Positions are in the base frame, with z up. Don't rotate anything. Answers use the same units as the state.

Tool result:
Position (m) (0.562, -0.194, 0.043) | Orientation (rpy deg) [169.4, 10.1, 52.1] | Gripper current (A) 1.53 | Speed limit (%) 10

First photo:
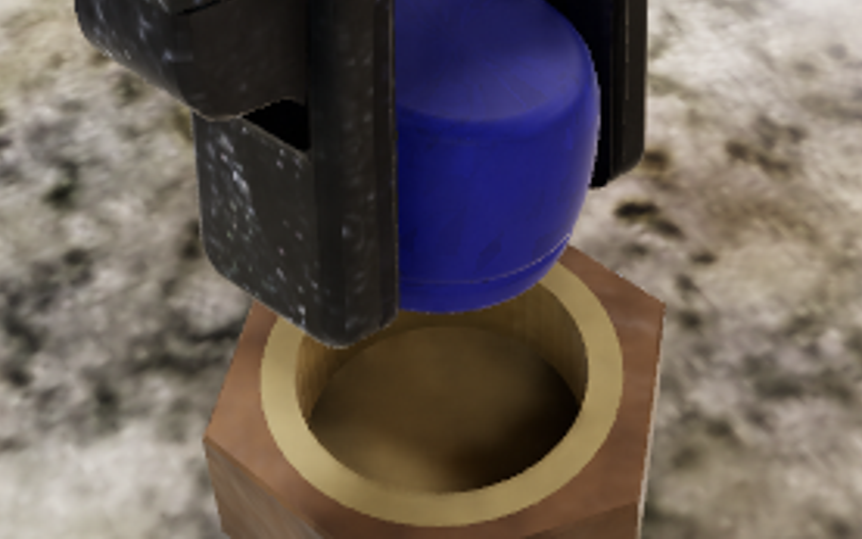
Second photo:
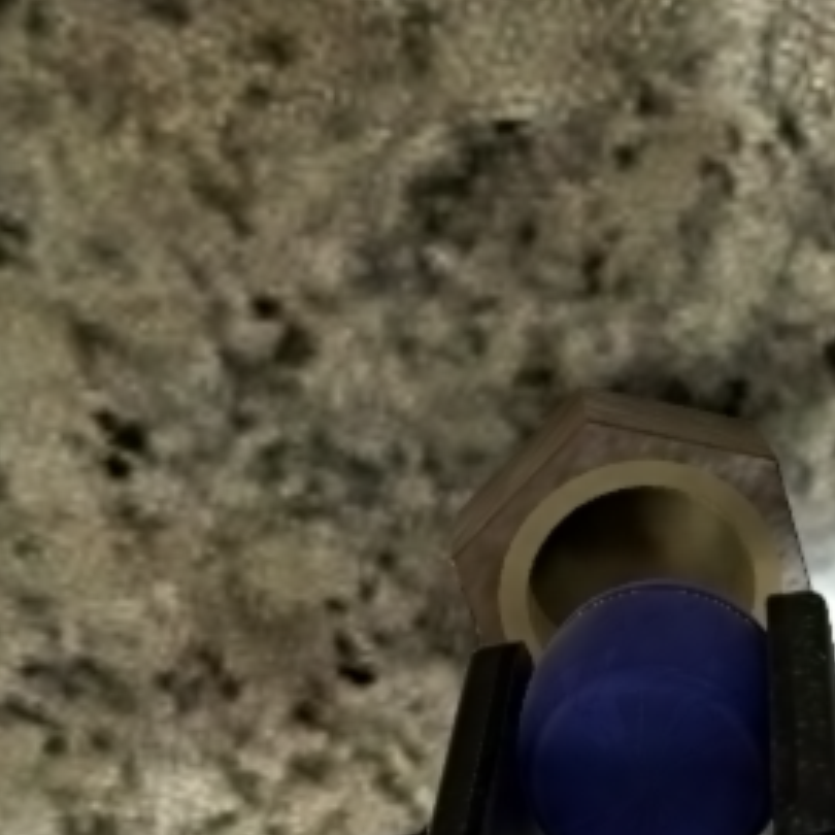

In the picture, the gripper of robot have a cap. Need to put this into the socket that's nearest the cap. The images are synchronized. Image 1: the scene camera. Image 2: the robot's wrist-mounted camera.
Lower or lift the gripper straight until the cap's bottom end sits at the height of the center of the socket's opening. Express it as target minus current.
(0.000, 0.000, -0.024)
